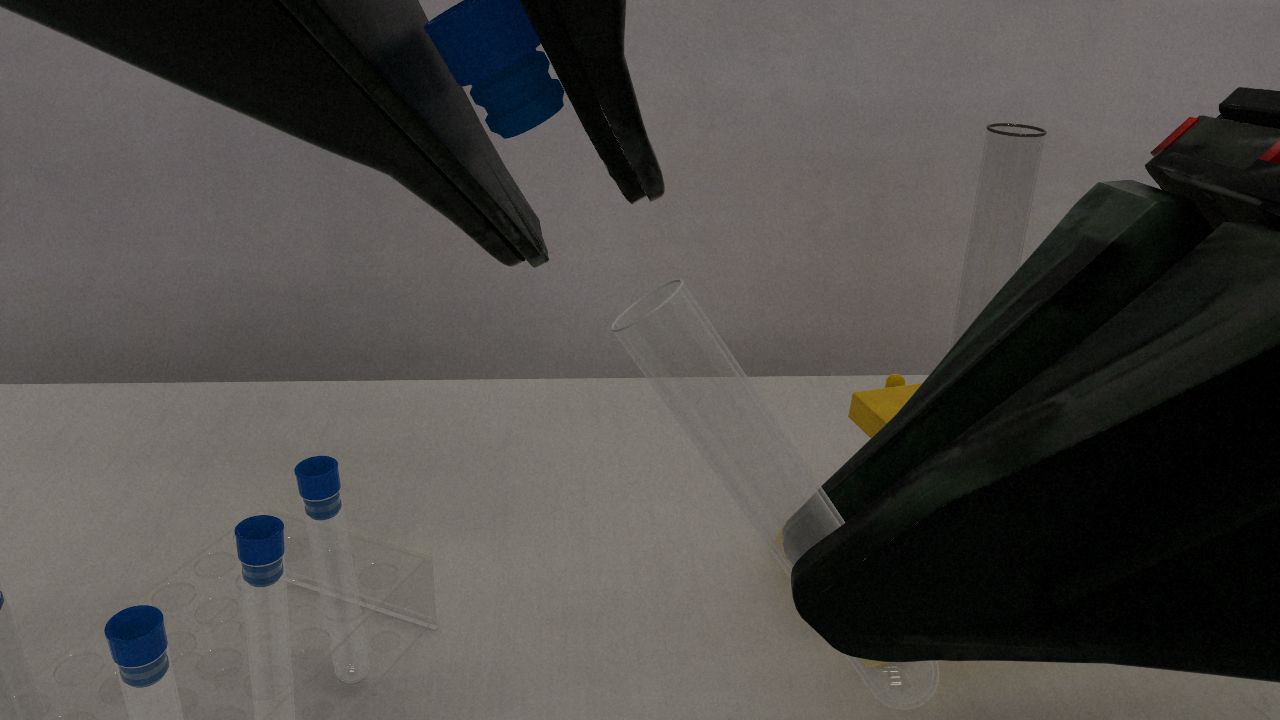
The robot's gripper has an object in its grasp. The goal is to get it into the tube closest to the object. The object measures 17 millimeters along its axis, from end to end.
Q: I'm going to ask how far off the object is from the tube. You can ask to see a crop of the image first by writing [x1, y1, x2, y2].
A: [330, 0, 770, 440]
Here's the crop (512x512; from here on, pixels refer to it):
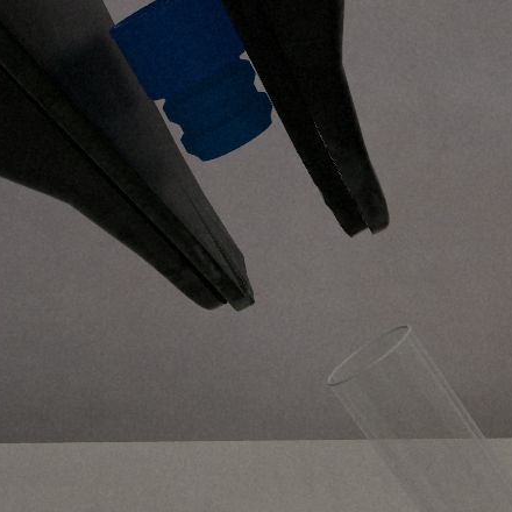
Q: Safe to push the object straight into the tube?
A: Not yet. Swing the object's back end 6° left and 11° away from the camera, pivoting on its leading end. Shift the object 1.6 mm left. Then slide it straight in.
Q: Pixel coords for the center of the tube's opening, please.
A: [368, 353]
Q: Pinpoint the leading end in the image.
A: [236, 140]
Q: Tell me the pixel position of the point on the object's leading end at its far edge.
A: [231, 132]
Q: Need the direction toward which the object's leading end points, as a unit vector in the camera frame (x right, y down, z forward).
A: [0.44, 0.79, 0.42]
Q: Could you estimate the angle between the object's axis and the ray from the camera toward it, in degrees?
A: 80°
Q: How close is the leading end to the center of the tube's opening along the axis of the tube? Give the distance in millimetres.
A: 29.0 mm
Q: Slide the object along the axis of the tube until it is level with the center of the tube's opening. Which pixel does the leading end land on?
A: [379, 346]
